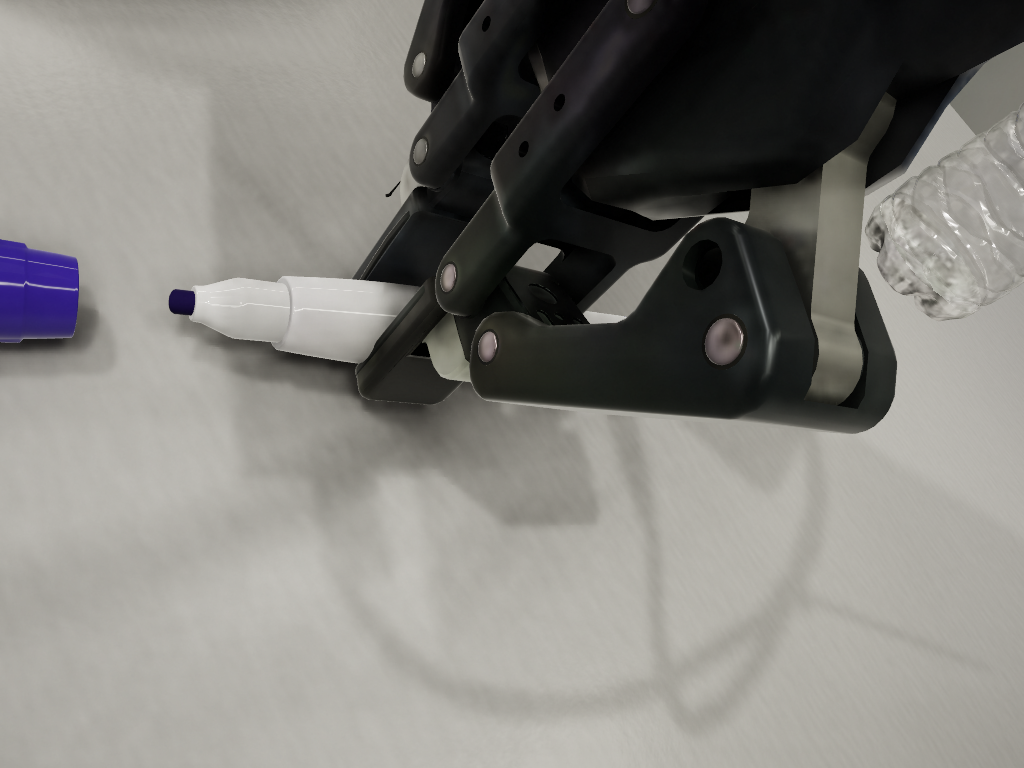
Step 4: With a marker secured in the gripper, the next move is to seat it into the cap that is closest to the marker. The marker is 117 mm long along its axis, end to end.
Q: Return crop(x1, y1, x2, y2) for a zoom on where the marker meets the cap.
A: crop(0, 140, 330, 470)
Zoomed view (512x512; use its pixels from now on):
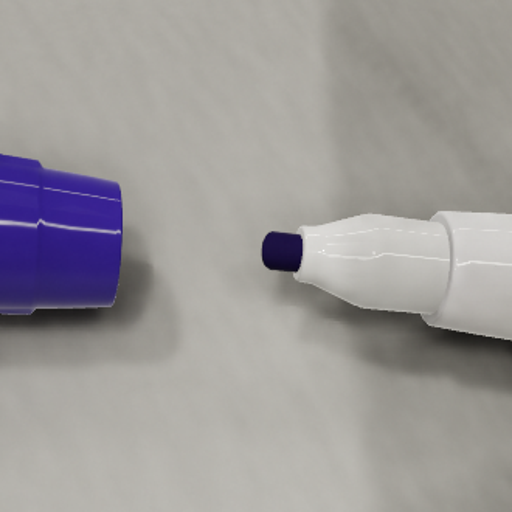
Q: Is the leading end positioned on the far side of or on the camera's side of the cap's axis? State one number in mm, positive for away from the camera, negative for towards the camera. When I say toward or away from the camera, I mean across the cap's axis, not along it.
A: -3.3
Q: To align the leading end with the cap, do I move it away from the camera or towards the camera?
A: away
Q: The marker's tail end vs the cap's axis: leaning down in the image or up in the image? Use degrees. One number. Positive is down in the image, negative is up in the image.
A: 1
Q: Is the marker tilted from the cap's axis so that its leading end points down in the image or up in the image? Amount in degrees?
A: up, 1°
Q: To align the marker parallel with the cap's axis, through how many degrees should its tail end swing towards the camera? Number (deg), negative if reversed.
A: 0
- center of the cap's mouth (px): (114, 244)
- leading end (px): (259, 248)
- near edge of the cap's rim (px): (121, 245)
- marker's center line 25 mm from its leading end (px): (461, 271)
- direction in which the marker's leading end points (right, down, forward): [-0.82, -0.06, -0.57]
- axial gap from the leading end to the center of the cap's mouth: 15.0 mm
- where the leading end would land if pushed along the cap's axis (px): (118, 236)
